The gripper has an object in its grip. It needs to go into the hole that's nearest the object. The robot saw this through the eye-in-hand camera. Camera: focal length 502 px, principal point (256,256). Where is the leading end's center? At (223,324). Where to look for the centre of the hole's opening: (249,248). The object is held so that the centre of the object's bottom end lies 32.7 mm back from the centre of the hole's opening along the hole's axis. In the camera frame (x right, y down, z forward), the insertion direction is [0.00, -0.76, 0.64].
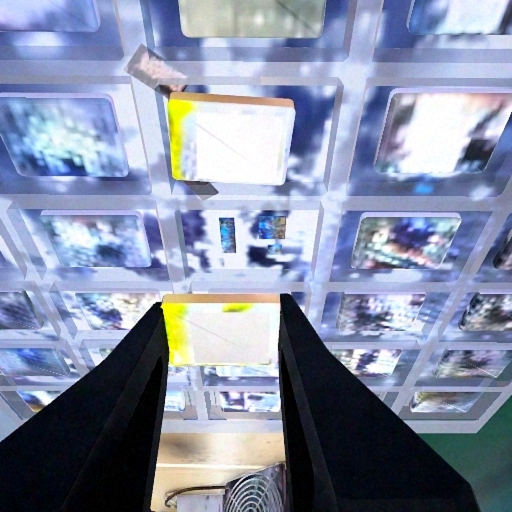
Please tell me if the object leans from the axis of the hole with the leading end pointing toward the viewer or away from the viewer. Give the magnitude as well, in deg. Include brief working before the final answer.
If it were straight, the object would be seen about 58° from end-on
It's seen about 48° from end-on
Its tail end leans 58 - 48 = 10° toward the viewer, so its leading end points away from the viewer
=> 10 deg away
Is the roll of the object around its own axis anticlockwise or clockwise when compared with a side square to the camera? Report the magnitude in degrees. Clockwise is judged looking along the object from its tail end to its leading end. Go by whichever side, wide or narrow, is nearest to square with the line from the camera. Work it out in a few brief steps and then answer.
Across its leading end, its midline runs from (167,324) to (280,324)
Square to the camera, that would run from (166,322) to (279,326)
So it's rolled about 4° anticlockwise
=> 4 deg anticlockwise
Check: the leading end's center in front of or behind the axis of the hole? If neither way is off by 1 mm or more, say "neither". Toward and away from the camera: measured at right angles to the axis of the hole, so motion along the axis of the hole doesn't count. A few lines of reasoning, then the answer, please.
Leading end at (223,324), hole at (249,248)
Gap along the axis ≈ 32.7 mm
Pushed straight in, it lands at (227,239)
Its miss has a component of 8.7 px toward the viewer
Scale that way ≈ 1.99 px/mm
Offset = 8.7 / 1.99 = 4.4 mm
=> In front
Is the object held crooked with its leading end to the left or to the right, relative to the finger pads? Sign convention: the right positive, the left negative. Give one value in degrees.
0
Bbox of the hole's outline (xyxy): [173, 209, 324, 281]
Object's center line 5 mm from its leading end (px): (223,337)
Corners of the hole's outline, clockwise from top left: (173,209), (324,210), (313,281), (185,281)
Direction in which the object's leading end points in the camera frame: [-0.01, -0.65, 0.76]
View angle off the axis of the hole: 49 deg
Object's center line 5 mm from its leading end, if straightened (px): (223,339)
